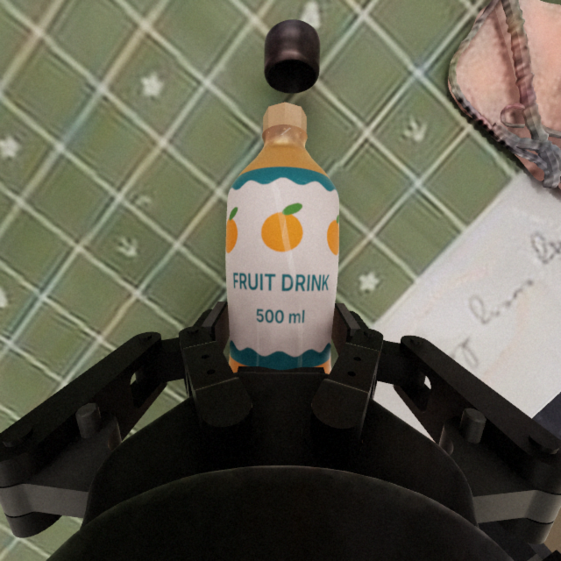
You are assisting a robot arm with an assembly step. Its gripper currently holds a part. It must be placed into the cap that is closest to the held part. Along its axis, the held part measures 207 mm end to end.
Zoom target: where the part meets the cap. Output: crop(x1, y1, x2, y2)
crop(180, 0, 460, 280)
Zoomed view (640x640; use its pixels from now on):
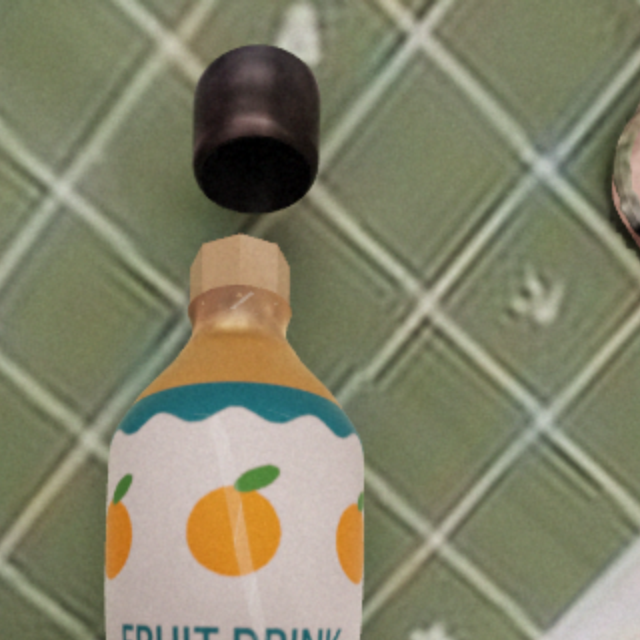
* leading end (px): (240, 267)
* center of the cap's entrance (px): (255, 178)
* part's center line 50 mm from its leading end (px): (235, 469)
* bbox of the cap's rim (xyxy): [200, 137, 311, 212]
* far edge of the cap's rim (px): (254, 213)
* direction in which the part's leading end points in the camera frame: [0.02, -1.00, -0.04]
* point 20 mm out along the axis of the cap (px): (253, 269)
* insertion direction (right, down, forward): [0.02, -0.99, -0.14]
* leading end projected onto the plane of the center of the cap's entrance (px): (241, 191)
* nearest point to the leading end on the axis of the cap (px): (253, 257)

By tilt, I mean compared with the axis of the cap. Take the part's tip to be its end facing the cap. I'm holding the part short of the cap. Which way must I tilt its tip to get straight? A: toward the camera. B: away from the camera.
A

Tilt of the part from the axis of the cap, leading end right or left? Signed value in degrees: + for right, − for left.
0

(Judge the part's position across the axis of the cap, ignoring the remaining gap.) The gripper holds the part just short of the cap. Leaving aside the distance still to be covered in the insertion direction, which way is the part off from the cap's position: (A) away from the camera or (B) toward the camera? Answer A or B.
A

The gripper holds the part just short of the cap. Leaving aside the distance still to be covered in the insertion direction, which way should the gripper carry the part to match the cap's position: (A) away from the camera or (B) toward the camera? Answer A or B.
B

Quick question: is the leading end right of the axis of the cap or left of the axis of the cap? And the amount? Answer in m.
left, 0.0033 m

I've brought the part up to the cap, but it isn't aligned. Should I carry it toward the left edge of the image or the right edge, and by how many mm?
The right edge, 3.3 mm
